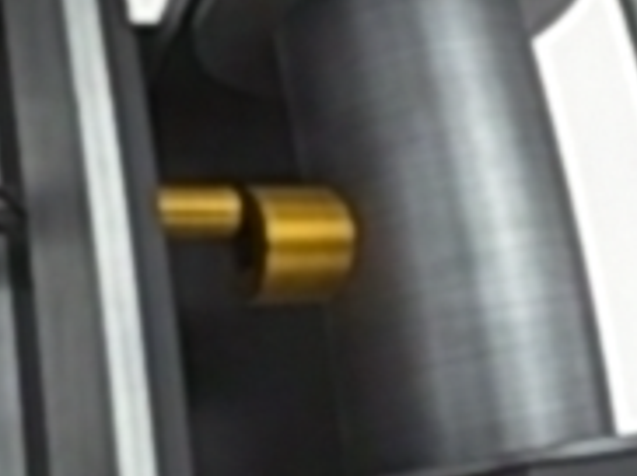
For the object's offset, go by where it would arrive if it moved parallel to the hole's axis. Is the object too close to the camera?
Yes.

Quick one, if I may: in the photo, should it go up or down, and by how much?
Down, 6 mm
